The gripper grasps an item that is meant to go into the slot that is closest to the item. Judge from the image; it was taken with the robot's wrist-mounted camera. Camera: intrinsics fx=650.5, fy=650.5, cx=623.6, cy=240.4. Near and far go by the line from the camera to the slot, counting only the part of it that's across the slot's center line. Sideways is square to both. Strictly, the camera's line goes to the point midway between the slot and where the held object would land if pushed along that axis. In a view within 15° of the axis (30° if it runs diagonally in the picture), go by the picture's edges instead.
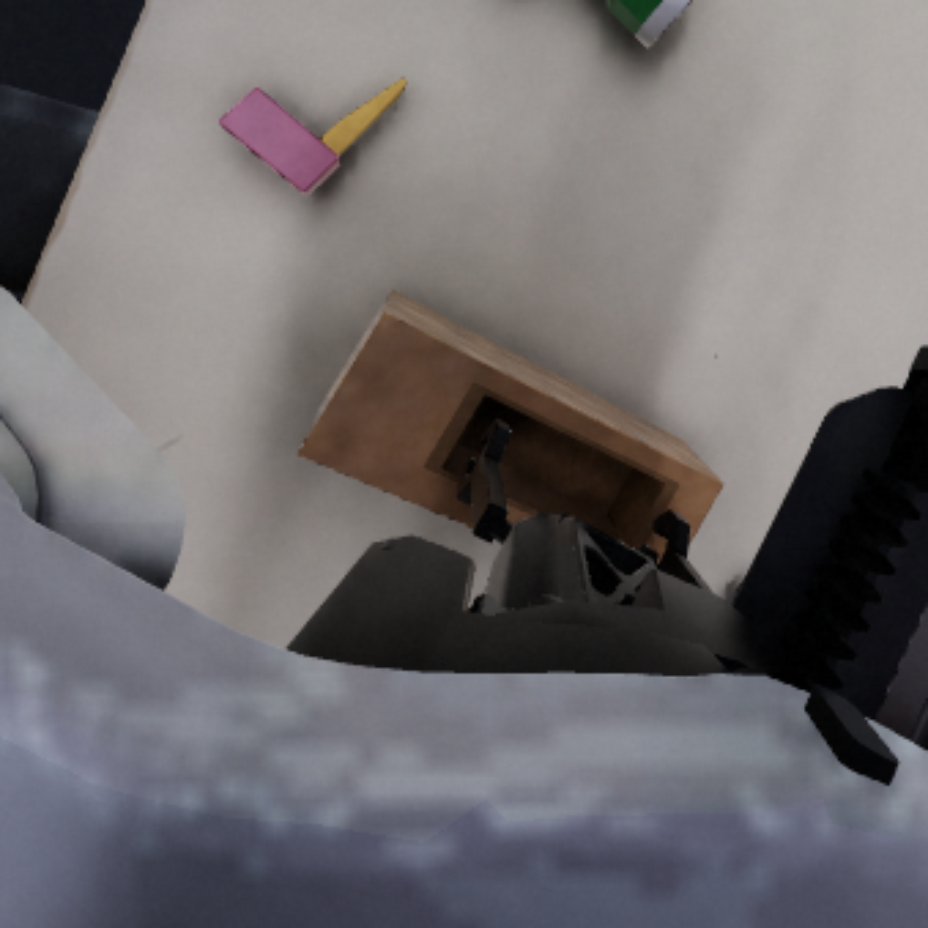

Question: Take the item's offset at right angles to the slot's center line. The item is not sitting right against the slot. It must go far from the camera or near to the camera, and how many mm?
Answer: Near to the camera, by 3.6 mm.

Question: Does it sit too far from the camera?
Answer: Yes.

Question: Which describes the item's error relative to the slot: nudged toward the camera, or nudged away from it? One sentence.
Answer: It's nudged away from the camera.

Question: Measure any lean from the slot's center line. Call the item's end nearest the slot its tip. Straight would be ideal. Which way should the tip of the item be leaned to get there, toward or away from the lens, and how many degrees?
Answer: Toward the lens, 9.2°

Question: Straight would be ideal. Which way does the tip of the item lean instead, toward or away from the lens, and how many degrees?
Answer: Away from the lens, 9.2°

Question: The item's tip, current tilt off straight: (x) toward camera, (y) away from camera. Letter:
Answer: y
